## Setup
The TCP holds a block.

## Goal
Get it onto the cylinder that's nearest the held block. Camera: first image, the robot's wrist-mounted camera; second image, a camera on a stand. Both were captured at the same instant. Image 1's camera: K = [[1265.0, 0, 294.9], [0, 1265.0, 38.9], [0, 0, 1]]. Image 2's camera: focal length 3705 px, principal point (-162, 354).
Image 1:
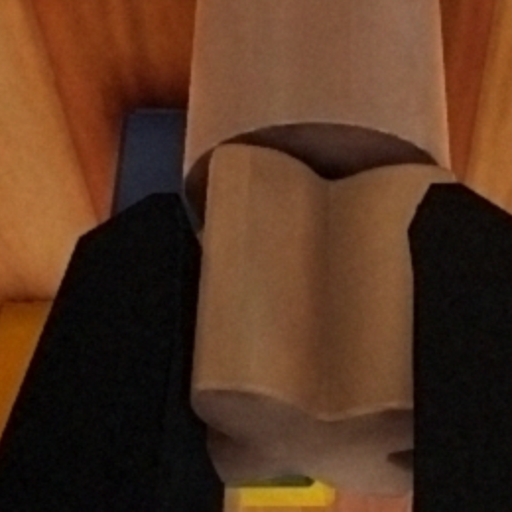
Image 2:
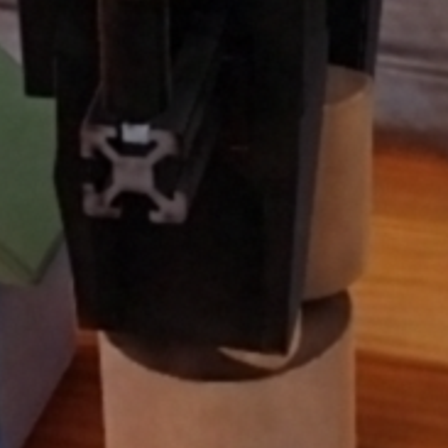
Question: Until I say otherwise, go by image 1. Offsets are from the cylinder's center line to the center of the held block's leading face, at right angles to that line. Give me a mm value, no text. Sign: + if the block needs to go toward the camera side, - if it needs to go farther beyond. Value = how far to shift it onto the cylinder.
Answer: -0.8
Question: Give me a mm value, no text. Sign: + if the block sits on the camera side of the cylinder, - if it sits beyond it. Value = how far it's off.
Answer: 0.8
